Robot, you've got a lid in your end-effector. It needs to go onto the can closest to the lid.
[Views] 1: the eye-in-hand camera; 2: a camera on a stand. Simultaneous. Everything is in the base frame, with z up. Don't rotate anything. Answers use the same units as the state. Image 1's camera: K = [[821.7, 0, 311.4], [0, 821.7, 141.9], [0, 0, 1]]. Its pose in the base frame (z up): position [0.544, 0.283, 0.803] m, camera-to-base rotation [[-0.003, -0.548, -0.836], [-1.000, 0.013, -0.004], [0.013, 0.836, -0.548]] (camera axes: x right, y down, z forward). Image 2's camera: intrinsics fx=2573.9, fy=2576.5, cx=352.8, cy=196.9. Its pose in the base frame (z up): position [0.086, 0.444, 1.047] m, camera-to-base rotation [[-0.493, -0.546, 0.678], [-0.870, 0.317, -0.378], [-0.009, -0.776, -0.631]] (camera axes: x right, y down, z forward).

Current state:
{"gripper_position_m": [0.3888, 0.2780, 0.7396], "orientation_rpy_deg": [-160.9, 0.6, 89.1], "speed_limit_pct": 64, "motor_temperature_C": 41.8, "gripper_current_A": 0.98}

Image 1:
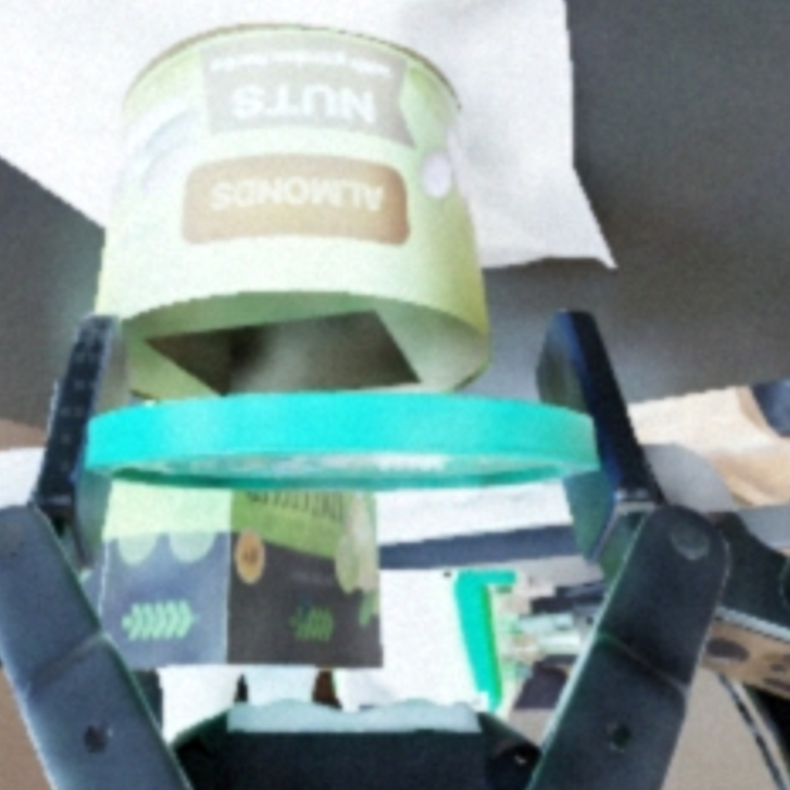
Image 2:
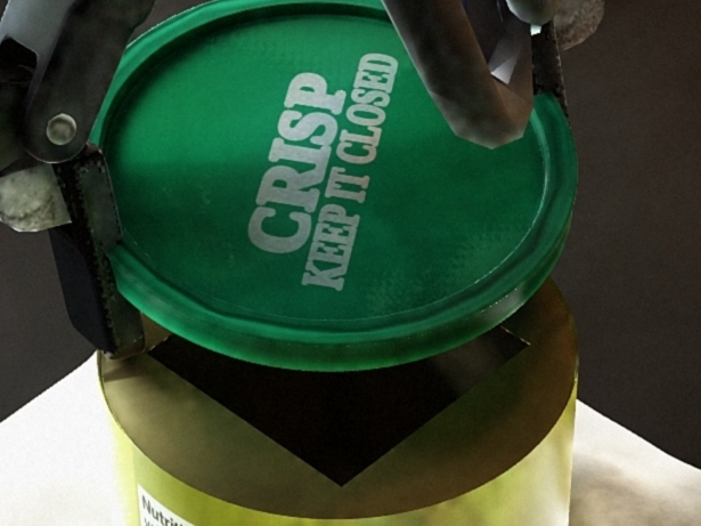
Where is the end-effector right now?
[0.3888, 0.2780, 0.7396]
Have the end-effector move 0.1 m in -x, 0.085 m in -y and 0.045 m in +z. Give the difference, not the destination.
[-0.1000, -0.0850, 0.0450]
